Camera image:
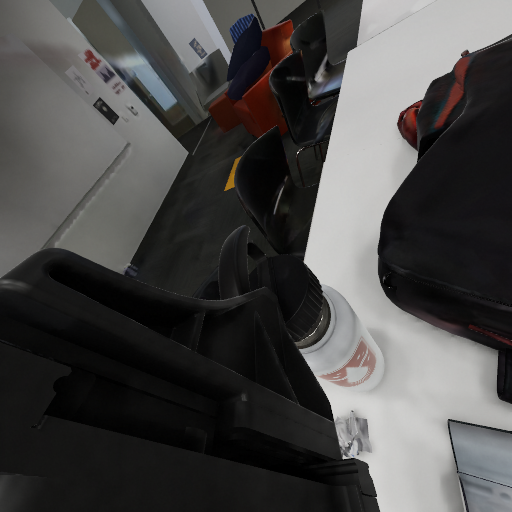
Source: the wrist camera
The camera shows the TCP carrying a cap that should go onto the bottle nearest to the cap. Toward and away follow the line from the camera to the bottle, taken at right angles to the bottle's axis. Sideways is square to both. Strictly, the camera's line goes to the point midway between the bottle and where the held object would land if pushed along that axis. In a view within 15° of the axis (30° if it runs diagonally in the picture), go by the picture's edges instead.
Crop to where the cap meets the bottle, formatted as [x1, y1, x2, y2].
[220, 240, 380, 400]
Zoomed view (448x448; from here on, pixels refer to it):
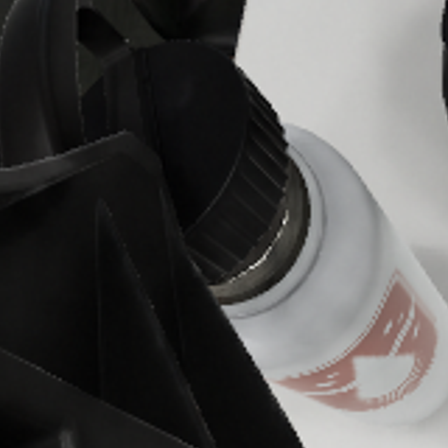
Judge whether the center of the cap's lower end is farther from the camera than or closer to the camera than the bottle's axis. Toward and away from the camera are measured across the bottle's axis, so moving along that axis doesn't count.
Closer
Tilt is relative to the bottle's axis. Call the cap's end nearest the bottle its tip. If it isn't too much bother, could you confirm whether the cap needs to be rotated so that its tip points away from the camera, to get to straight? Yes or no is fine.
Yes
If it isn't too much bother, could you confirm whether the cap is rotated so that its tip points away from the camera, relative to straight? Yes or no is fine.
No
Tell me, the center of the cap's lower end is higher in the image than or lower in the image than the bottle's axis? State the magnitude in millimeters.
0.1 mm lower
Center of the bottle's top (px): [204, 198]
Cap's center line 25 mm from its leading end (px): [130, 138]
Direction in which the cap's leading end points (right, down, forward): [0.62, 0.56, 0.54]
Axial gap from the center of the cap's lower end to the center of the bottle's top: 27.0 mm
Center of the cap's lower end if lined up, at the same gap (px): [167, 167]
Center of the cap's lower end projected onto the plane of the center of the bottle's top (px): [218, 210]
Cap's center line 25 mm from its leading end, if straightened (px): [139, 144]
